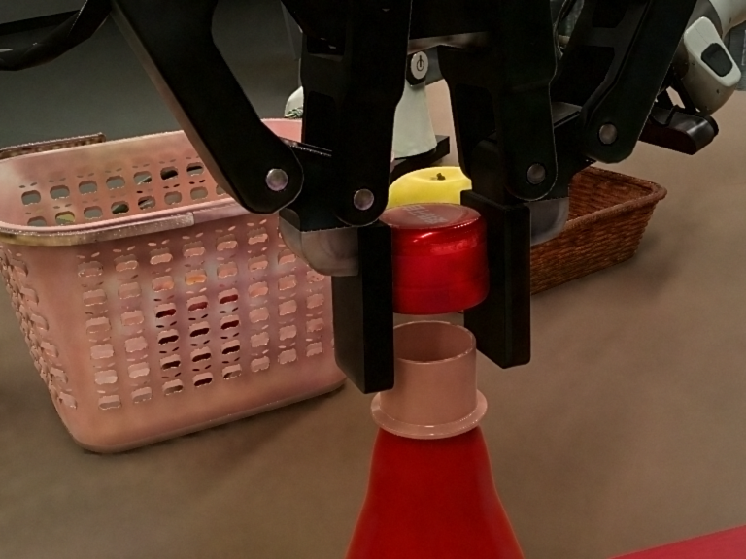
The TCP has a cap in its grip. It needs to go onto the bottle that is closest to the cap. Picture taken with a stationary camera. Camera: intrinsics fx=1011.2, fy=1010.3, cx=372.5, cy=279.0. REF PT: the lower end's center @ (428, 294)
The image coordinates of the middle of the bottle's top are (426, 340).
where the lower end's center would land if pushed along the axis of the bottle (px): (429, 344)
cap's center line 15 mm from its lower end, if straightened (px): (427, 233)
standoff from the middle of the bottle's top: 12.8 mm
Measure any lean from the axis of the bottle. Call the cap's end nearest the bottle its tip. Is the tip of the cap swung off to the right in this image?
Yes.
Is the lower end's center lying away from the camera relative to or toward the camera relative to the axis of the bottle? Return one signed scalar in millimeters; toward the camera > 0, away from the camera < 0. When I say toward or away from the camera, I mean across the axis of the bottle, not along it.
2.2
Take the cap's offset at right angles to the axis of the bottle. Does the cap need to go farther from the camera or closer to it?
Farther from the camera, by 2.2 mm.
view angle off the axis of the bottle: 65 deg
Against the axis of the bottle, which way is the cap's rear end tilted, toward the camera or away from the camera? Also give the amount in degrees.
away, 4 deg
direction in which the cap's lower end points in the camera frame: [0.07, 0.95, 0.31]
